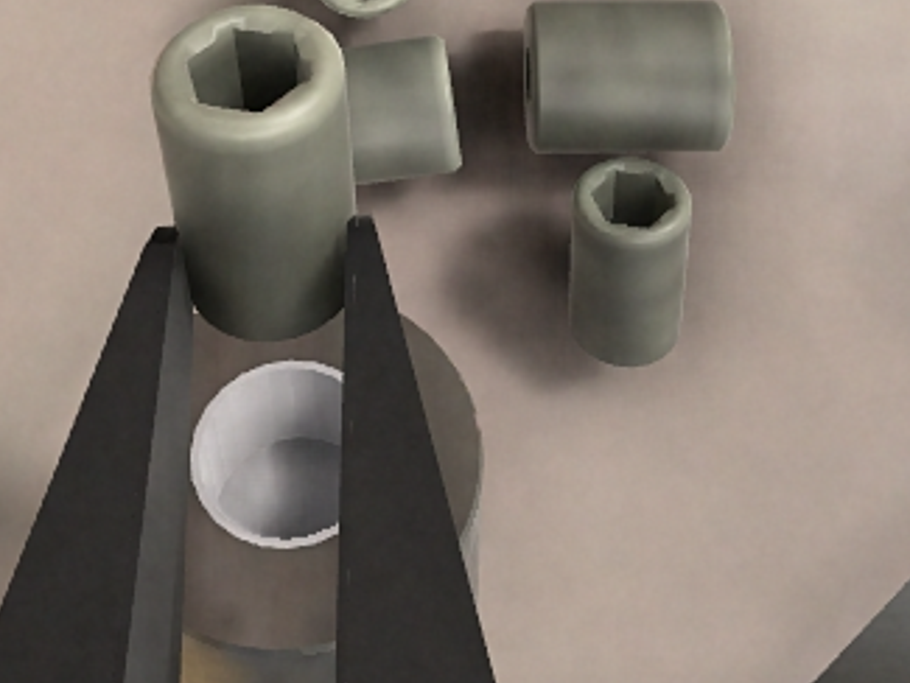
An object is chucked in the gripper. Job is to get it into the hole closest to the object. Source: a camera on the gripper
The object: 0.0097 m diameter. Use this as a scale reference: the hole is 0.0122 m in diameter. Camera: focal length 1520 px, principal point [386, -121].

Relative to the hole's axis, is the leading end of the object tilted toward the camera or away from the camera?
toward
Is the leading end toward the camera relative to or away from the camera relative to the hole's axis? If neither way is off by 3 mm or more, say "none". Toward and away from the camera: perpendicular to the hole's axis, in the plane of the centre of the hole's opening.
none
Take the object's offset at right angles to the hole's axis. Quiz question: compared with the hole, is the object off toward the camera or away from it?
Toward it
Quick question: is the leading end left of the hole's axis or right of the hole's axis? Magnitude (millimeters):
0.5 mm right
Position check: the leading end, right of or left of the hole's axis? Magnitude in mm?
0.5 mm right
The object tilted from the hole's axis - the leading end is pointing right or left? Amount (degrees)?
0°
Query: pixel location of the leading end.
[274, 276]
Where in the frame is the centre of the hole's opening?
[289, 449]
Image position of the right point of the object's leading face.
[360, 262]
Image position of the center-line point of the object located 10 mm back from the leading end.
[258, 154]
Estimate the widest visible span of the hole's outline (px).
183
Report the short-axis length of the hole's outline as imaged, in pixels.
168
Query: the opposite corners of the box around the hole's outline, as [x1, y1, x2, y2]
[198, 367, 379, 539]
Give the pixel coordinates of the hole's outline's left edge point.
[198, 465]
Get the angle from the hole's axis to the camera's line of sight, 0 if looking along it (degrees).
28
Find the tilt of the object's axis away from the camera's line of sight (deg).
39
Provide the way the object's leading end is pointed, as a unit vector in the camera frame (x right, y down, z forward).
[0.04, 0.80, 0.60]
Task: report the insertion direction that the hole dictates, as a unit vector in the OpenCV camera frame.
[0.02, 0.74, 0.67]
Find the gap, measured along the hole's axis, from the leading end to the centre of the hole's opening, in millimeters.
24.2
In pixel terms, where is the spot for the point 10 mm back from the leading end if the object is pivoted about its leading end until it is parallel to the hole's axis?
[260, 167]
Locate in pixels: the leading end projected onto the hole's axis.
[261, 243]
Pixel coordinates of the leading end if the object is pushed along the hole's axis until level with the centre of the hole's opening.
[300, 480]
